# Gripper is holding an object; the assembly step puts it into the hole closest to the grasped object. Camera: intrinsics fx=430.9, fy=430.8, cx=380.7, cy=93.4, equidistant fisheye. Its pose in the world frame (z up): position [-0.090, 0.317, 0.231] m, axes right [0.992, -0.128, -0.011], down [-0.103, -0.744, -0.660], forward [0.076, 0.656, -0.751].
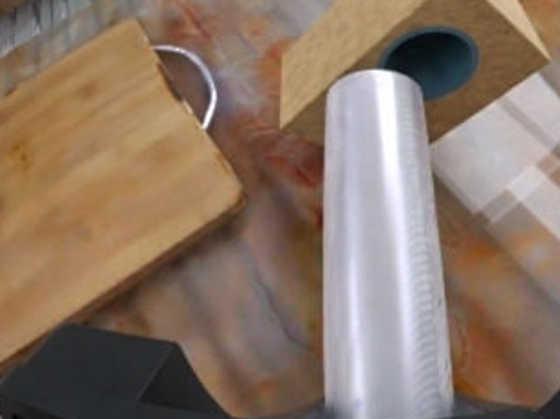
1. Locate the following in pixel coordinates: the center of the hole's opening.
(429, 66)
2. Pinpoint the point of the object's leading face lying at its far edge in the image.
(382, 122)
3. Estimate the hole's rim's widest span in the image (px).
90 px
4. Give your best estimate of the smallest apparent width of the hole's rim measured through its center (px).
62 px
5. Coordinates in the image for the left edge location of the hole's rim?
(384, 76)
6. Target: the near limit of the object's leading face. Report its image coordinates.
(364, 69)
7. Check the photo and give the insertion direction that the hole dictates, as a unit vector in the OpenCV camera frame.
[-0.13, -0.74, 0.66]
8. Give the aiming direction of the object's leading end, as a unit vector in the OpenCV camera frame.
[-0.05, -0.81, 0.58]
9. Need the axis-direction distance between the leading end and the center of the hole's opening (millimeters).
16.3 mm
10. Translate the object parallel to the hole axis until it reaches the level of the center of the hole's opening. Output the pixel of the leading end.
(370, 71)
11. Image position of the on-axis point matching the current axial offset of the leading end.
(436, 92)
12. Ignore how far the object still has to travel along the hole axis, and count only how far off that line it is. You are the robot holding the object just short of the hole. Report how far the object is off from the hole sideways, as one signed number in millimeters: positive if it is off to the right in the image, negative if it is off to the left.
-26.8 mm
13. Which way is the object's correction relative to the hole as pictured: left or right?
Right
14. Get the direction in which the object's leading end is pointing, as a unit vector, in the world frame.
[0.08, 0.99, 0.10]
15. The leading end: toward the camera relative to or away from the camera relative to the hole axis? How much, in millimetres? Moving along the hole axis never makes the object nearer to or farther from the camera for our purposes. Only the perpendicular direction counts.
toward, 5.2 mm
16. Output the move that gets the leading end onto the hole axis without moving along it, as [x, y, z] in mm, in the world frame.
[27.3, 0.0, -0.4]
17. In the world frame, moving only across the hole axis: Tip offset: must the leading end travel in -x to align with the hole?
no
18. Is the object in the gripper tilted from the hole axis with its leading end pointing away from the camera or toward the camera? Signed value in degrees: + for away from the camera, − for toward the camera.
-5.0
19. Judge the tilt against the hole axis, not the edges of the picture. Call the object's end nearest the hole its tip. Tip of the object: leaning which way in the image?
Right
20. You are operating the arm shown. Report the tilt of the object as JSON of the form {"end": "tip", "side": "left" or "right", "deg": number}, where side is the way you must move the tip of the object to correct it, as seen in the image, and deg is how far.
{"end": "tip", "side": "left", "deg": 5.7}
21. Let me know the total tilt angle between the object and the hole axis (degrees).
7.6 deg
